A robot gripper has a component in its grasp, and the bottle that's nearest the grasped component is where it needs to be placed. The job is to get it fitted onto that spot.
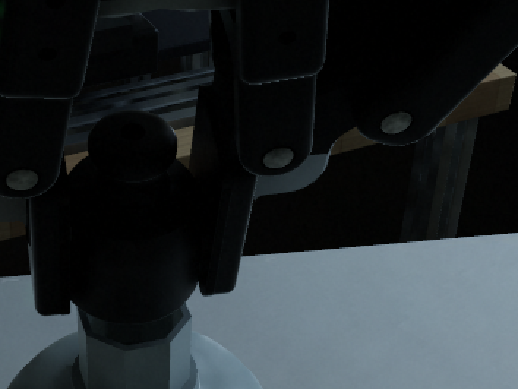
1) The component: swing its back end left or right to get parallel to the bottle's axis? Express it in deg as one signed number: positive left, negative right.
2
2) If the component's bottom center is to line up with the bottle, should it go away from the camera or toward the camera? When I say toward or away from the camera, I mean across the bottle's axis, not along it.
Toward
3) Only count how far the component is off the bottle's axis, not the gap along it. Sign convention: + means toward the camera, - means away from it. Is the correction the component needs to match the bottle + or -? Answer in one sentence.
The correction is +.
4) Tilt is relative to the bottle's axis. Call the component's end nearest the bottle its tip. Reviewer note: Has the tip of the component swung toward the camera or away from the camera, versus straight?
The tip has swung 11° away from the camera.
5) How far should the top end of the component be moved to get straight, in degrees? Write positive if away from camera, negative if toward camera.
+11°
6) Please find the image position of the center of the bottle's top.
[133, 311]
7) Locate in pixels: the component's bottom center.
[128, 272]
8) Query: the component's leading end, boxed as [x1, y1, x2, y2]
[57, 221, 198, 327]
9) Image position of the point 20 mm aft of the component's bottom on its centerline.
[130, 200]
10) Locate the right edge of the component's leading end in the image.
[198, 272]
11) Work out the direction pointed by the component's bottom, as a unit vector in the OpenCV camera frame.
[-0.04, 0.70, 0.71]
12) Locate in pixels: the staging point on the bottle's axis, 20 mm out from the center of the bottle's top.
[133, 229]
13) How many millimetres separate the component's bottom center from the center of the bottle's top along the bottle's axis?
6 mm
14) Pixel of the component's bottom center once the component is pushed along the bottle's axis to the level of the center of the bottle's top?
[128, 296]
